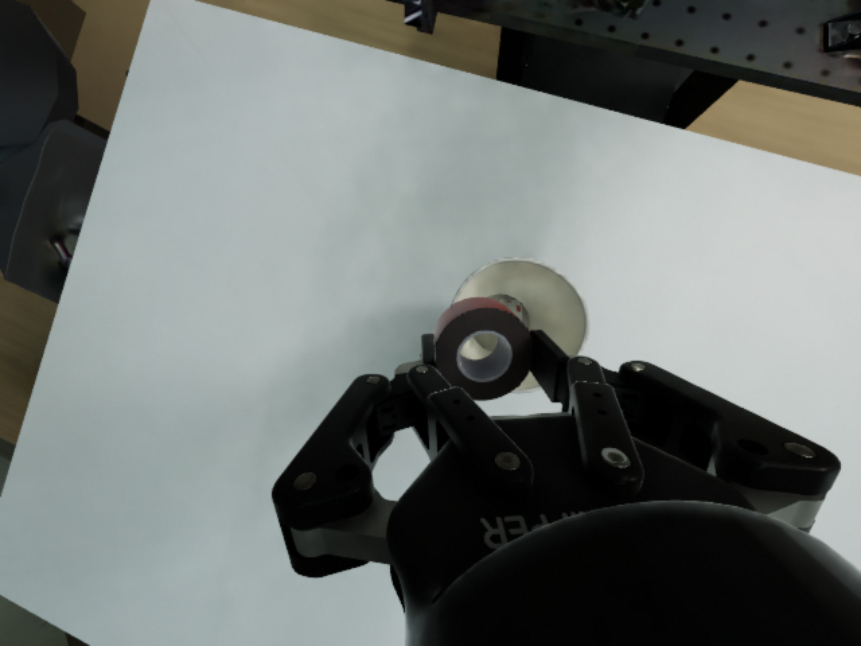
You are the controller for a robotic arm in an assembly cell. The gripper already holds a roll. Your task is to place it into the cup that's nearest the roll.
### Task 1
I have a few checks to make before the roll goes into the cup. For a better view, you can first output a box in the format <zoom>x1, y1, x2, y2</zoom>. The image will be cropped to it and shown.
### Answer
<zoom>260, 200, 650, 590</zoom>
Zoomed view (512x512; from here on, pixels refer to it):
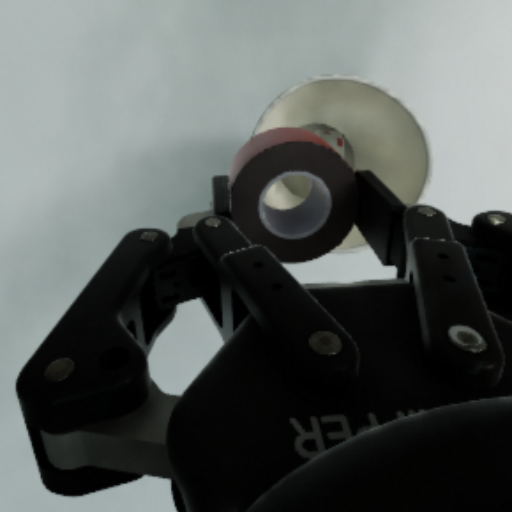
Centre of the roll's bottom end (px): [284, 183]
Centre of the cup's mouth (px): [337, 163]
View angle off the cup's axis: 7.8 degrees
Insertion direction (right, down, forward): [0.13, 0.00, 0.99]
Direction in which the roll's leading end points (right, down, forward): [-0.03, -0.30, 0.95]
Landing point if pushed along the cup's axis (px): [284, 181]
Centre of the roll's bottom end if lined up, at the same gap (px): [343, 163]

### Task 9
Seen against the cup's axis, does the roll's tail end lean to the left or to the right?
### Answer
Right

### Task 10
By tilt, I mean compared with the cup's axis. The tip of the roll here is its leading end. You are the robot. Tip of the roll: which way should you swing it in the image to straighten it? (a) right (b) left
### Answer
a

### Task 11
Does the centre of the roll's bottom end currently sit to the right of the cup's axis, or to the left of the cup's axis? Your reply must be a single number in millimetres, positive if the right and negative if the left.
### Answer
-26

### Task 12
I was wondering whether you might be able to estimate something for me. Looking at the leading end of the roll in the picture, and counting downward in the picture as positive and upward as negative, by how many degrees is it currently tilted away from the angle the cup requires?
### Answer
-17.1°

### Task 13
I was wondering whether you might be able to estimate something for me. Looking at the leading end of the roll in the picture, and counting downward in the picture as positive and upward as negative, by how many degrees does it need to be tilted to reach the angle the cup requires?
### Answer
+17.1°

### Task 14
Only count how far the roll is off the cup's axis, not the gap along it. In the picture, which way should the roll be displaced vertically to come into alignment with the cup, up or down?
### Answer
Up
